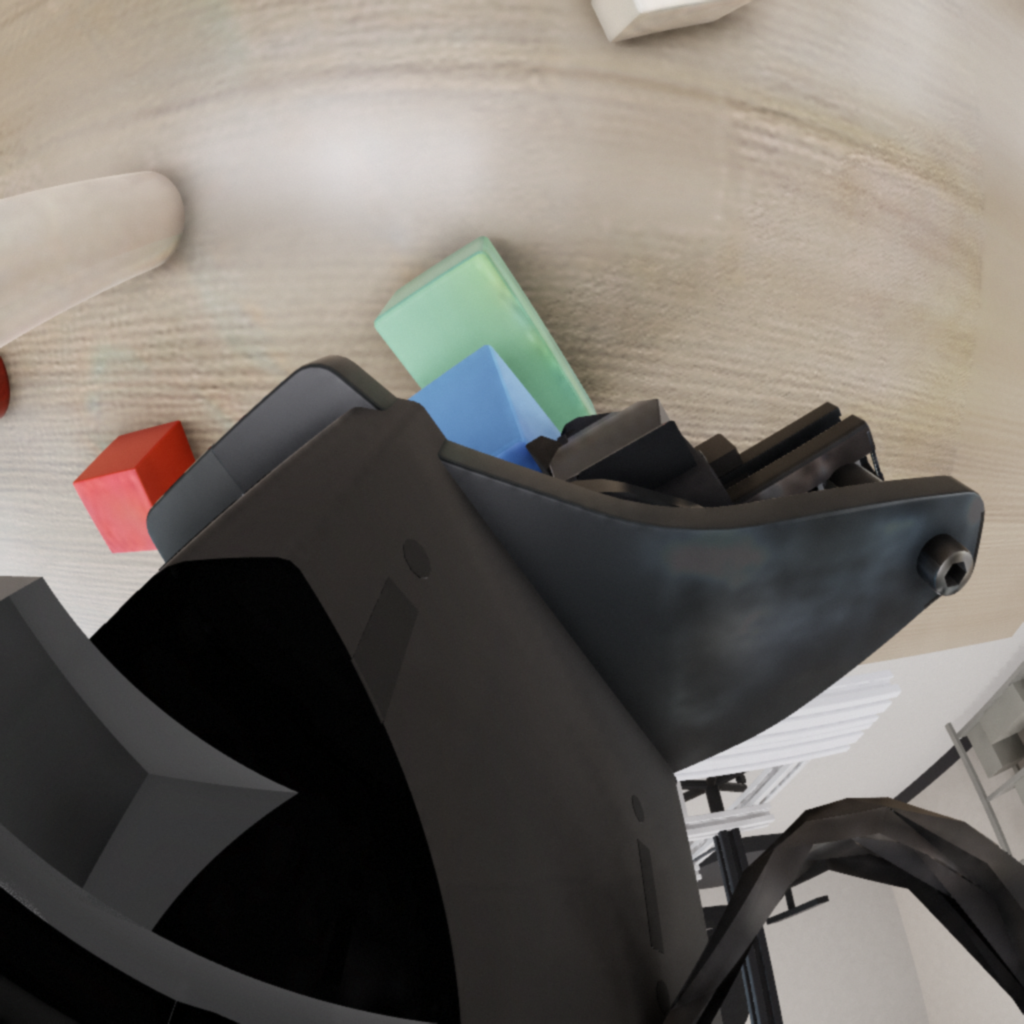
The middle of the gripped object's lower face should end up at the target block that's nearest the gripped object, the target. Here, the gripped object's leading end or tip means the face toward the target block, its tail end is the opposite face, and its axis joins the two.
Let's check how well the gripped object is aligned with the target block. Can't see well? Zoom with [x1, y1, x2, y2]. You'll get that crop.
[230, 170, 730, 670]
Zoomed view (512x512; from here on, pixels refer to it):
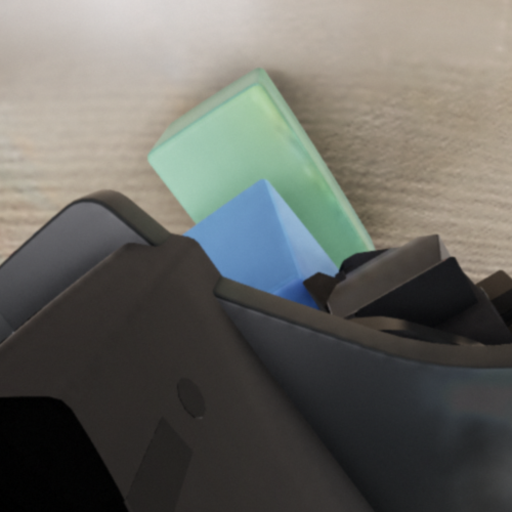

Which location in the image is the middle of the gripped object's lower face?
[289, 309]

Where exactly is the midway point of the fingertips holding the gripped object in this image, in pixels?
[302, 344]

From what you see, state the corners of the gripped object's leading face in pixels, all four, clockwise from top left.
[143, 258], [272, 170], [401, 350], [302, 405]

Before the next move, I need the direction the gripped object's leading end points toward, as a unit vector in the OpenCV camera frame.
[-0.20, -0.70, 0.69]

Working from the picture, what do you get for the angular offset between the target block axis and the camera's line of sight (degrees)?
24°

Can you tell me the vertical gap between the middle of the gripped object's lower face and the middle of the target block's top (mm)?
14.0 mm

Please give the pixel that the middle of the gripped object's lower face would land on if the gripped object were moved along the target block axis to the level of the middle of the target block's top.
[287, 277]

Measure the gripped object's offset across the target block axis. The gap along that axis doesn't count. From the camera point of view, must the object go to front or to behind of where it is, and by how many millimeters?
To front, 12.6 mm

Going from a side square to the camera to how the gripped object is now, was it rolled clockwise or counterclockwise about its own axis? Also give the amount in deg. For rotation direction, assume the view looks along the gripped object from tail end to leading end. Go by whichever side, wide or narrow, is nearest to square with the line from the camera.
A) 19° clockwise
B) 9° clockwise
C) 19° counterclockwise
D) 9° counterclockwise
C

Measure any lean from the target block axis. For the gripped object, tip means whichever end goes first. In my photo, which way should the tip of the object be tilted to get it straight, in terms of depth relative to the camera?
Away from the camera

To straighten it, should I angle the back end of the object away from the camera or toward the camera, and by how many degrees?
Toward the camera, 9 degrees

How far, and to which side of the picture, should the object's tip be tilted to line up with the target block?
9° to the right

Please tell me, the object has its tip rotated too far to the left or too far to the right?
Too far to the left.

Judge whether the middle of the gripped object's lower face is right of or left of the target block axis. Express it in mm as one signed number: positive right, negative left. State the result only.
1.9

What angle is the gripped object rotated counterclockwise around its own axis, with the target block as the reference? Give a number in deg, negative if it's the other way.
1

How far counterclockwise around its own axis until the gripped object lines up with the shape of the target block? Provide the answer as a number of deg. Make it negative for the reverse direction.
-1
